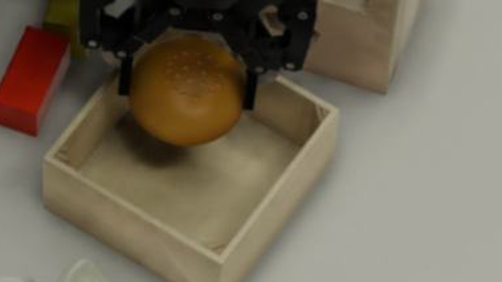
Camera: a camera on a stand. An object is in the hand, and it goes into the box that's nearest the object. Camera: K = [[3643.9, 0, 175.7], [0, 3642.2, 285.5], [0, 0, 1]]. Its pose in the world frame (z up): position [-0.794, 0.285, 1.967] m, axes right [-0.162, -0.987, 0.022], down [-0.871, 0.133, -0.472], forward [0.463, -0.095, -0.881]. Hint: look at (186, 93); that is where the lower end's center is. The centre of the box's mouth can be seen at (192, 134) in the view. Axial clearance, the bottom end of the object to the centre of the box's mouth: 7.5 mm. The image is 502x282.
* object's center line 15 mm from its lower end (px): (188, 81)
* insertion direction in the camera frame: [-0.02, 0.47, 0.88]
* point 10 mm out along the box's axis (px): (193, 125)
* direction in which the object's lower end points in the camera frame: [-0.06, 0.42, 0.90]
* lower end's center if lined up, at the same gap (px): (193, 127)

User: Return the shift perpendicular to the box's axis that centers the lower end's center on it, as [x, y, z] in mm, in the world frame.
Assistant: [-24.8, 0.0, 0.0]

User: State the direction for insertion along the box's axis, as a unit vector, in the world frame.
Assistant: [0.00, 0.00, -1.00]

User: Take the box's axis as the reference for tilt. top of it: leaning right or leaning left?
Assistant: right

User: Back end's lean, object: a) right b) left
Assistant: a

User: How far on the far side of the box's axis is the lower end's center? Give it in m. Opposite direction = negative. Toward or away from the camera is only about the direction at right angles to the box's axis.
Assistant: 0.0242
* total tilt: 4.1°
